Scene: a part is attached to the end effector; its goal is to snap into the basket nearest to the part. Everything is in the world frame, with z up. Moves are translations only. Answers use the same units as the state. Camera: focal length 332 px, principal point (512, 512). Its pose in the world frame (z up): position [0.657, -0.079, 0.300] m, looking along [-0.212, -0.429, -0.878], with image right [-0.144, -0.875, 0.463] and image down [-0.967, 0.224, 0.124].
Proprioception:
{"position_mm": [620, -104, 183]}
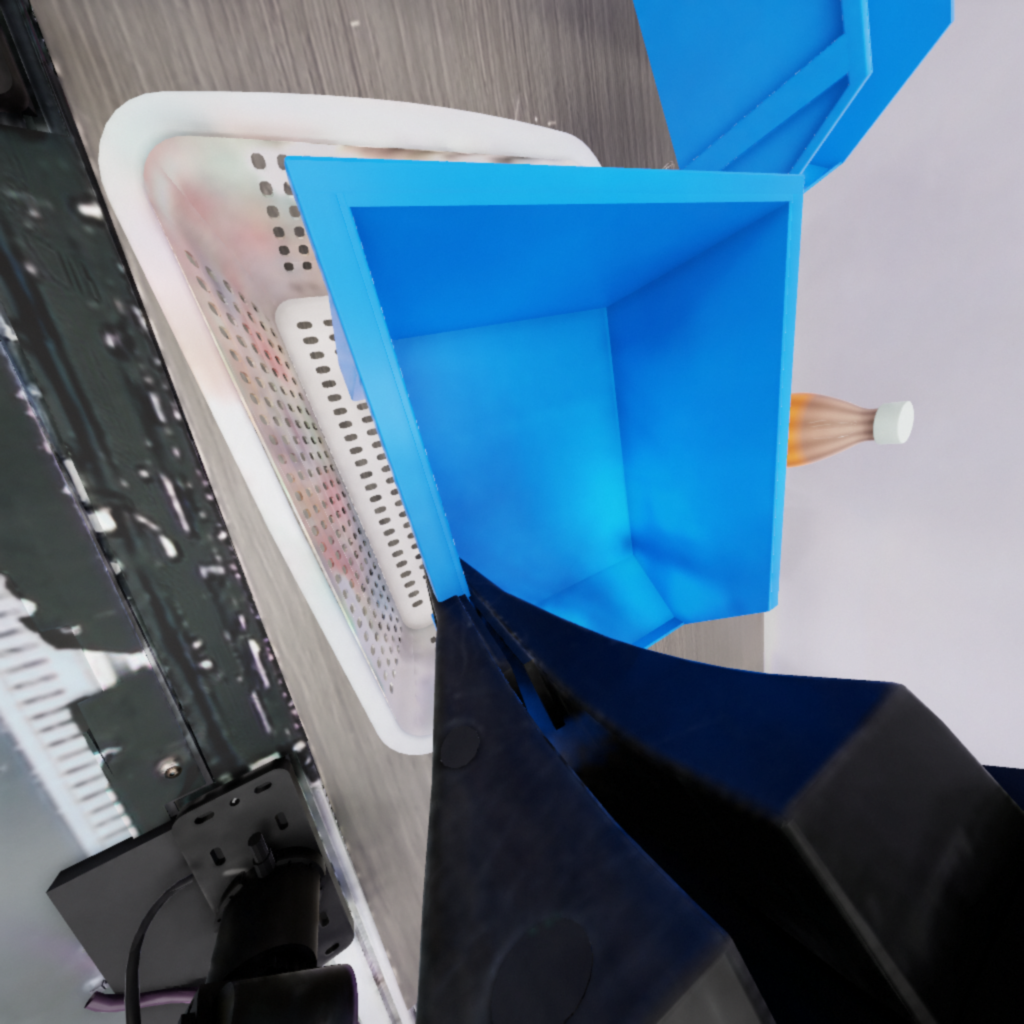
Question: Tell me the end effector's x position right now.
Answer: 620 mm
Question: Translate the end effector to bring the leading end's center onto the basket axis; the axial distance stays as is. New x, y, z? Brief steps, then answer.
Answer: Now at [620, -104, 183]
Move by [18, 8, 0]
x: 620 + 18 = 638
y: -104 + 8 = -96
z: 183 + 0 = 183
=> [638, -96, 183]
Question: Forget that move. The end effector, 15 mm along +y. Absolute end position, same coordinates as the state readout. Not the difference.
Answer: [620, -89, 183]
